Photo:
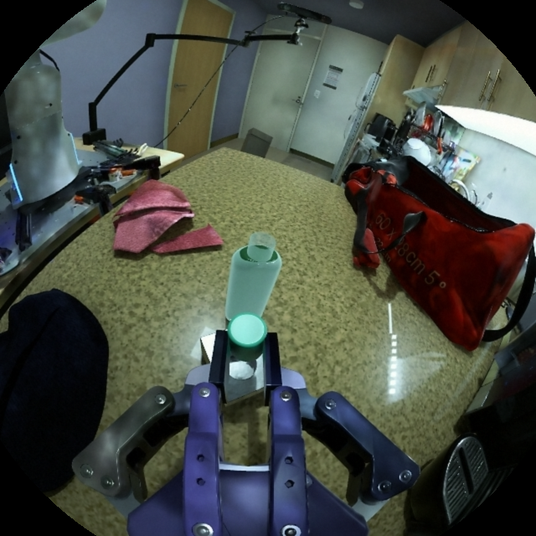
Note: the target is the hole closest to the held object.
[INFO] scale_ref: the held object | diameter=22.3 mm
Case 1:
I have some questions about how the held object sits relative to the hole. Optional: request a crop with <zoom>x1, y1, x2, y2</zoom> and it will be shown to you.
<zoom>210, 300, 310, 400</zoom>
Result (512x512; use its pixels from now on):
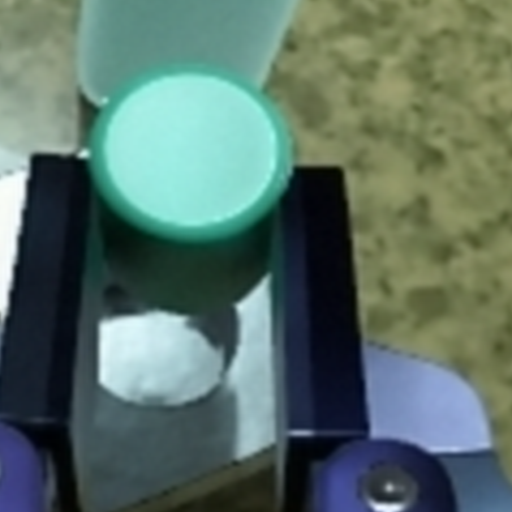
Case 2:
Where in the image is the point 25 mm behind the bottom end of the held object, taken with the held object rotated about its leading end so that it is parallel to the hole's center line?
(222, 151)
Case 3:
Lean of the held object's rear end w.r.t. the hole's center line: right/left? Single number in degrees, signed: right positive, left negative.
-8
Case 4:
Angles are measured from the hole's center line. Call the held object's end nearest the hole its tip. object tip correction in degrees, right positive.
-8
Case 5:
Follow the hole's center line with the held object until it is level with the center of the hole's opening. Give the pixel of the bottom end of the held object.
(156, 315)
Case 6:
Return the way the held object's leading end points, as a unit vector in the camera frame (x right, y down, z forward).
[-0.08, 0.68, 0.73]
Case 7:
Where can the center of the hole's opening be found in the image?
(156, 325)
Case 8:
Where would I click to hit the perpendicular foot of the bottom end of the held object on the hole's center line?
(188, 246)
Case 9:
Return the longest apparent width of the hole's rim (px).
170 px
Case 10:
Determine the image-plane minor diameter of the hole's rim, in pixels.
154 px
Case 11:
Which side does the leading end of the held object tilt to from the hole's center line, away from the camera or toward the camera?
away
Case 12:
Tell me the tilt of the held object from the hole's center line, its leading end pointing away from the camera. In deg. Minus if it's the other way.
2
